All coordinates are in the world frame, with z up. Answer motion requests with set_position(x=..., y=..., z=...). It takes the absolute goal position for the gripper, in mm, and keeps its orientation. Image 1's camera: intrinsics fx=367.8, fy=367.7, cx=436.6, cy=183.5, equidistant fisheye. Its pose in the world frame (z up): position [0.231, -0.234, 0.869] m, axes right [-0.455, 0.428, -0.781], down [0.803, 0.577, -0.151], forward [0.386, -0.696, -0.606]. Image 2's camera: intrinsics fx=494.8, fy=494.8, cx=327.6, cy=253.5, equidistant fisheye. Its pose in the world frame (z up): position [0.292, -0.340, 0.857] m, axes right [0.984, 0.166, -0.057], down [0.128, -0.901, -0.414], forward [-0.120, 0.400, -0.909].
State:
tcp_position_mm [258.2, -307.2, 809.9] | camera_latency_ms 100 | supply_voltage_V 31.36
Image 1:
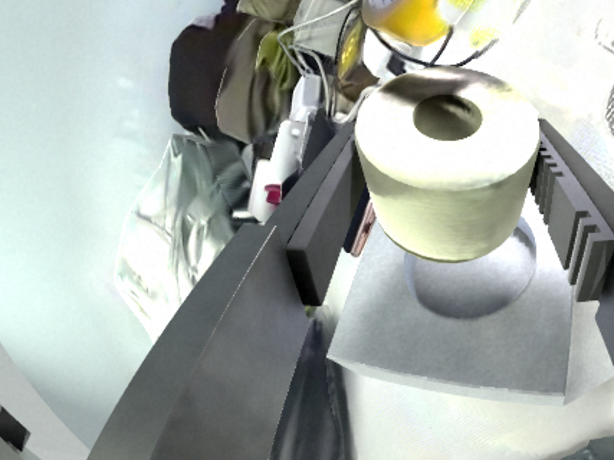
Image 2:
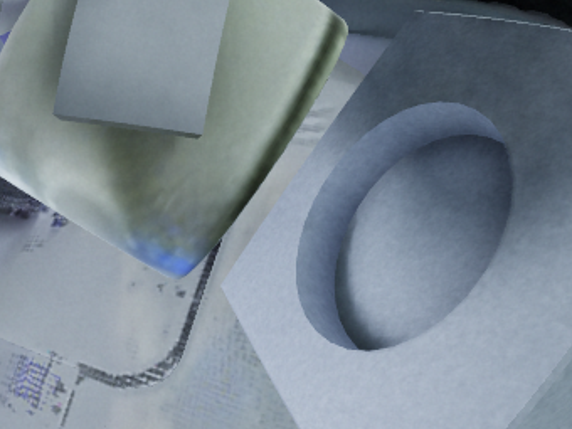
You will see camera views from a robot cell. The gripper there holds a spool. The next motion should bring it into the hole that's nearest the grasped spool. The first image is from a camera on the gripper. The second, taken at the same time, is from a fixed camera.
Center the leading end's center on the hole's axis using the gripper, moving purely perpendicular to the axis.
set_position(x=259.5, y=-304.9, z=811.0)
